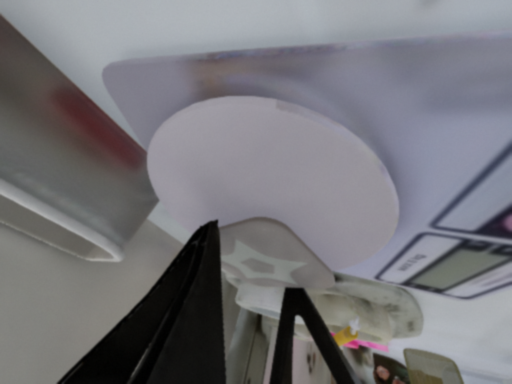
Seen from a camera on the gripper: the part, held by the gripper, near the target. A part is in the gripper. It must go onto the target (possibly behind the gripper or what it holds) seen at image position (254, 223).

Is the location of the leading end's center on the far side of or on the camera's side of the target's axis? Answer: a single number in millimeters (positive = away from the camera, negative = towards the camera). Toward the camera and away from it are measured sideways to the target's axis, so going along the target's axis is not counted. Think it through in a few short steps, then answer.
Leading end at (260, 256), target at (254, 223)
Gap along the axis ≈ 4.3 mm
Pushed straight on, it lands at (262, 250)
Its miss has a component of 22.7 px away from the camera
Scale that way ≈ 0.76 px/mm
Offset = 22.7 / 0.76 = 29.9 mm
Final answer: 29.9
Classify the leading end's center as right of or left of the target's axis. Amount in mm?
9.2 mm right
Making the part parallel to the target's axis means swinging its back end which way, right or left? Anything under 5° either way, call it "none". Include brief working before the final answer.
Leading end at (260, 256)
10 mm back along its center line: (257, 272)
If it were straight, that would be at (256, 271)
The difference has a component of 0.8 px right
At about 1.61 px/mm, that's 0.8 / 1.61 = 0.5 mm
Its back end leans asin(0.5 / 10) = 3° that way, so its leading end points left
Final answer: none
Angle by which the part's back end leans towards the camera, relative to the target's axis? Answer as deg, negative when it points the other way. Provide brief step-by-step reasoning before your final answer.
Leading end at (260, 256)
10 mm back along its center line: (257, 272)
If it were straight, that would be at (256, 271)
The difference has a component of 0.0 px away from the camera
At about 0.52 px/mm, that's 0.0 / 0.52 = 0.0 mm
Its back end leans asin(0.0 / 10) = 0° that way
Final answer: 0
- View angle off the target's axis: 59°
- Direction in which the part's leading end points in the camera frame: [0.22, -0.71, 0.67]
